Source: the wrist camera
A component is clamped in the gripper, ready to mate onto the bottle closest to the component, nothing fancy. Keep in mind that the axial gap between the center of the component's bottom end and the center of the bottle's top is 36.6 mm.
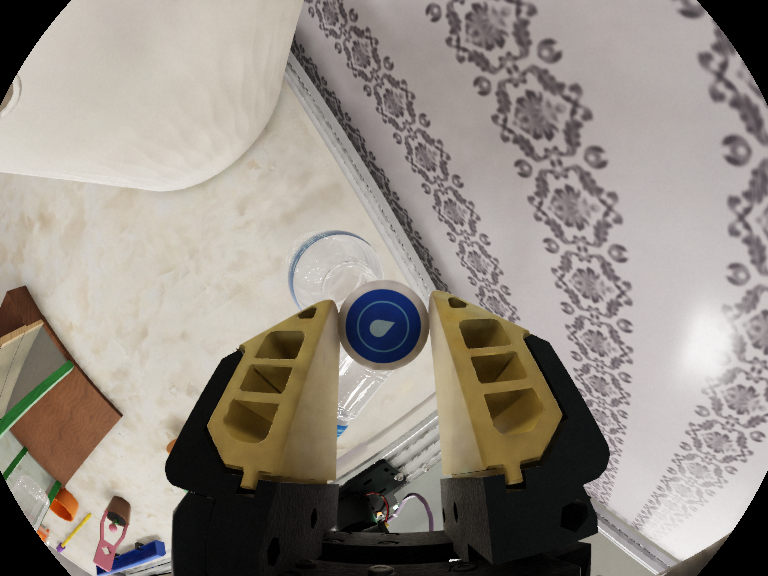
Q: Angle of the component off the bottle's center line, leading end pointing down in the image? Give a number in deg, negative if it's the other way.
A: 10.4
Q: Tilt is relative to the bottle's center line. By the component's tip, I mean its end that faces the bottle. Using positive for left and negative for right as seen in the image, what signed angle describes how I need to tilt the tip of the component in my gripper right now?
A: 21.9°
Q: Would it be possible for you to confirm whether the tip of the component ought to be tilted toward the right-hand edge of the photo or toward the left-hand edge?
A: It ought to be tilted toward the left-hand edge.
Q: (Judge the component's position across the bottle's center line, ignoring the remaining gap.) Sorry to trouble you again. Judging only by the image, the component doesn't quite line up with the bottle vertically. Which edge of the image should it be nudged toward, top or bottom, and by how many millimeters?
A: Top, 1.8 mm
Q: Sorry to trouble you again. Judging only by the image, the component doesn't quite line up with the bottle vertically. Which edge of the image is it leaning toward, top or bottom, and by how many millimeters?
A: Bottom, 1.8 mm
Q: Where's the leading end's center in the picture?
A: x=384, y=320
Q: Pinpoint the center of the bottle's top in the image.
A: x=357, y=295
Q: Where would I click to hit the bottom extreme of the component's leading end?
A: x=384, y=361
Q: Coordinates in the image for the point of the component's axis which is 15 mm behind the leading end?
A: x=382, y=326
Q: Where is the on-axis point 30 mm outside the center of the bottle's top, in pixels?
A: x=378, y=311
